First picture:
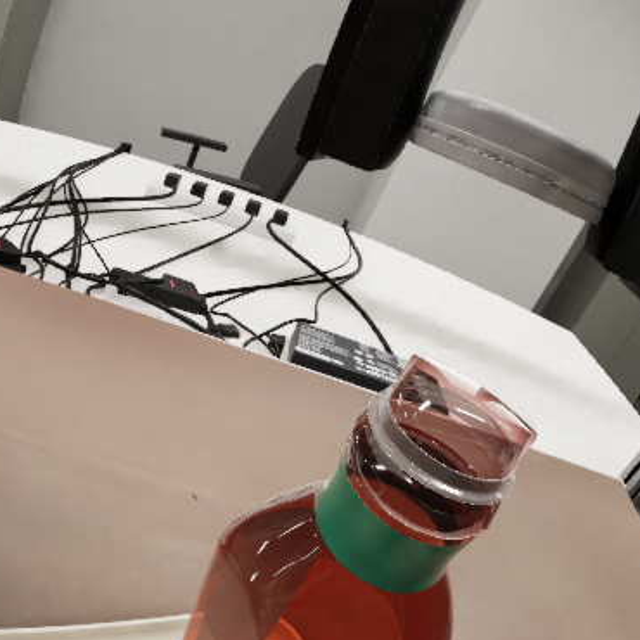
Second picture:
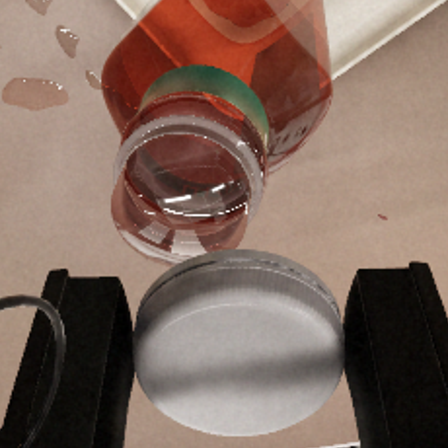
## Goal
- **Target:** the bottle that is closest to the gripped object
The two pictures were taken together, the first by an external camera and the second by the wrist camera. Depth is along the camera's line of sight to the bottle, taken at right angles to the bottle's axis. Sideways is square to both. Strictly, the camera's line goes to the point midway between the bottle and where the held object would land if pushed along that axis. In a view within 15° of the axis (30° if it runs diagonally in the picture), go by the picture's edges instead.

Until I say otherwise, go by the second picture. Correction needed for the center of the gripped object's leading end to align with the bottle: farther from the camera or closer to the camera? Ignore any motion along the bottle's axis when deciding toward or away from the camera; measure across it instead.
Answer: farther
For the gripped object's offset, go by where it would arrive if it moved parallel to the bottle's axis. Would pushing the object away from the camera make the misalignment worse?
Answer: No
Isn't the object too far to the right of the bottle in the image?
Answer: Yes
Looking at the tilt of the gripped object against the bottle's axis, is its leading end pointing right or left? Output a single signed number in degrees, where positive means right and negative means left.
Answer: -5.0
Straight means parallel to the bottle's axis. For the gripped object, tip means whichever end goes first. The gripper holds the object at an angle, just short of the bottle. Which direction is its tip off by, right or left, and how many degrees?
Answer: Left, 5.0 degrees
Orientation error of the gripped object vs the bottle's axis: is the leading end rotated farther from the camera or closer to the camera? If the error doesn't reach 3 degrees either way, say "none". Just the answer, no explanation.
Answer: none
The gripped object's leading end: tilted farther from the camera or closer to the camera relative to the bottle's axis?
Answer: farther
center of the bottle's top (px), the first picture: [475, 394]
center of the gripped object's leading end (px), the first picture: [504, 179]
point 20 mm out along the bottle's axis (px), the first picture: [520, 324]
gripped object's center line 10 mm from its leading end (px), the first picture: [523, 134]
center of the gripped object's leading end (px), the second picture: [238, 331]
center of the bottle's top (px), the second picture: [178, 215]
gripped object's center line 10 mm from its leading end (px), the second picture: [239, 367]
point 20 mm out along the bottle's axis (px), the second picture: [164, 263]
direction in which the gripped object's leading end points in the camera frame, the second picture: [-0.06, -0.50, 0.86]
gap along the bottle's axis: 45.7 mm
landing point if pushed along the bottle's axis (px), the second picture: [253, 204]
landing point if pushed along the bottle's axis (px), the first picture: [401, 364]
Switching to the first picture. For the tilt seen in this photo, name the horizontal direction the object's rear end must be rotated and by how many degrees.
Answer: Right, 5.1°
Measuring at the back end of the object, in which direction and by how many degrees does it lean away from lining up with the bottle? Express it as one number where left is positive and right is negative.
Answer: +5.1°
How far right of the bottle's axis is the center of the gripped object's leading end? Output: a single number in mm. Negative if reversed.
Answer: -18.1
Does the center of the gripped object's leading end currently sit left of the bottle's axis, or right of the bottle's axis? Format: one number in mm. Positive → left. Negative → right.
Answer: 18.1
